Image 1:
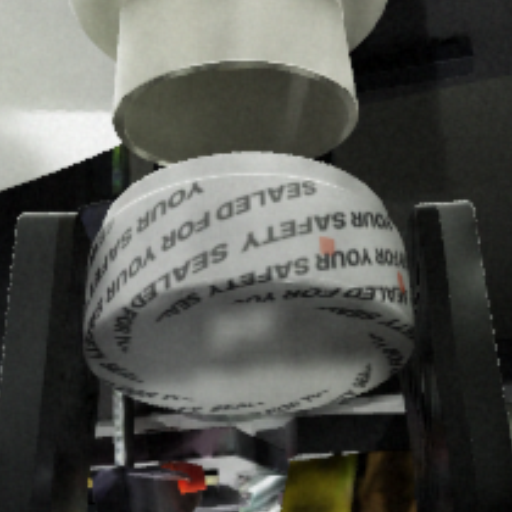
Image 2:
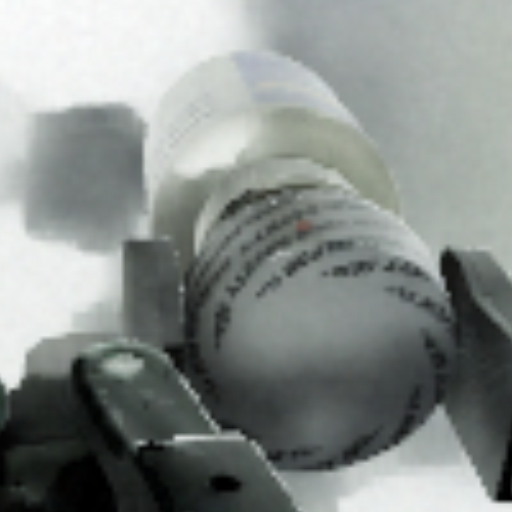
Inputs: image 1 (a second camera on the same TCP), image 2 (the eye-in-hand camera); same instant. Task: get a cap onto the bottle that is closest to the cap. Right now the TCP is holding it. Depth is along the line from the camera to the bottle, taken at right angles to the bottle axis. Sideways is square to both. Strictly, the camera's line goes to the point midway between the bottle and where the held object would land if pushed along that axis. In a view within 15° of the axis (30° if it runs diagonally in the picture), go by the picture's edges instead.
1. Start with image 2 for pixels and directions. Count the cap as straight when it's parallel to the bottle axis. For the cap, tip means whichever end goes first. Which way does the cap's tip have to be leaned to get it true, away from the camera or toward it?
Away

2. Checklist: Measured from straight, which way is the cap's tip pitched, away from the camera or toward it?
The tip is pitched 11° toward the camera.

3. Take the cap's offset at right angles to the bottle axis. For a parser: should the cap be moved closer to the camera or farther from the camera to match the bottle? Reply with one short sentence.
It should be moved farther from the camera.

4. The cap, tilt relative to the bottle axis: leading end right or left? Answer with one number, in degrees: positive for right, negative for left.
4

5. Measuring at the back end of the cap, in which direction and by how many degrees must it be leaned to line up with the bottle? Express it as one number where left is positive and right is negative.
-4°
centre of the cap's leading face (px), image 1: [246, 236]
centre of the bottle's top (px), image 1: [236, 126]
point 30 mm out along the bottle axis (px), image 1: [245, 346]
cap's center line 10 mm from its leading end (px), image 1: [248, 305]
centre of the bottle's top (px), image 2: [294, 274]
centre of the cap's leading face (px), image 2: [304, 297]
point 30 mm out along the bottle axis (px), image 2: [324, 350]
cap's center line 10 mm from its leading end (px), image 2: [313, 336]
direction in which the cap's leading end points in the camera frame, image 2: [-0.01, -0.49, 0.87]
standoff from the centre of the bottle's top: 15 mm
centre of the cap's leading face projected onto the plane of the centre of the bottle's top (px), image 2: [290, 263]
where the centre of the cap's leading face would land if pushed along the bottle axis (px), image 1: [242, 133]

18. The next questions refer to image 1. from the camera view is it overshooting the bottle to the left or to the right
to the right

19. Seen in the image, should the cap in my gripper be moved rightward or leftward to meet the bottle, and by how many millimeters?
Leftward, 1 mm

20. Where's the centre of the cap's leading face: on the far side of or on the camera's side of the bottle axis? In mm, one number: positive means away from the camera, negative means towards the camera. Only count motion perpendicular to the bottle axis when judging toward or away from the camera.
2

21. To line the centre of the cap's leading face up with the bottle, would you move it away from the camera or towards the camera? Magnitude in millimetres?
2 mm towards
